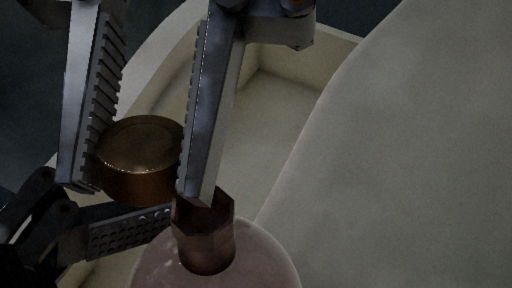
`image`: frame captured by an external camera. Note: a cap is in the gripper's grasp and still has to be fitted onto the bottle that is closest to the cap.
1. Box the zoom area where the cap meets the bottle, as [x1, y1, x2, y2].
[20, 48, 260, 288]
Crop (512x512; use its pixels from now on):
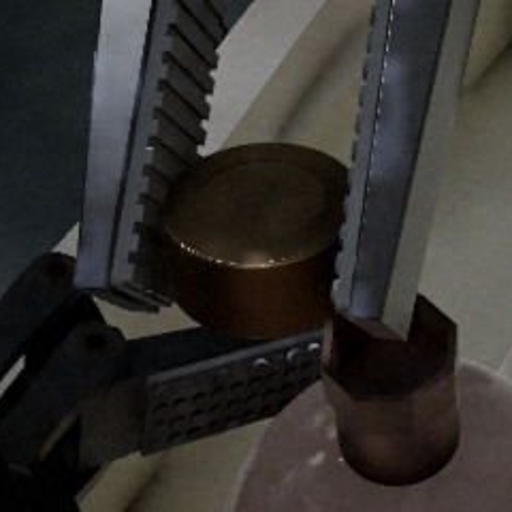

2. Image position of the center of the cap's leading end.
(269, 274)

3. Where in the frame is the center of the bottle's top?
(388, 345)

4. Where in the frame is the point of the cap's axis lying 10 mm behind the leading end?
(263, 222)

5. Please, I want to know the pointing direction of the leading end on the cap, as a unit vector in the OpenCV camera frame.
[-0.02, 0.78, 0.62]

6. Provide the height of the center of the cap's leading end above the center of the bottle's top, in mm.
25.4

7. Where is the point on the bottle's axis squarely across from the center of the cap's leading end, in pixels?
(377, 247)

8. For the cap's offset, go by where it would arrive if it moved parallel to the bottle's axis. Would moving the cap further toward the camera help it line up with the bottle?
No

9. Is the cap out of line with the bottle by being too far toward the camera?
Yes

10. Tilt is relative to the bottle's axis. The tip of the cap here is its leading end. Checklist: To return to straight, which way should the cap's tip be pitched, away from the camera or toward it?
The tip should be pitched 10° away from the camera.
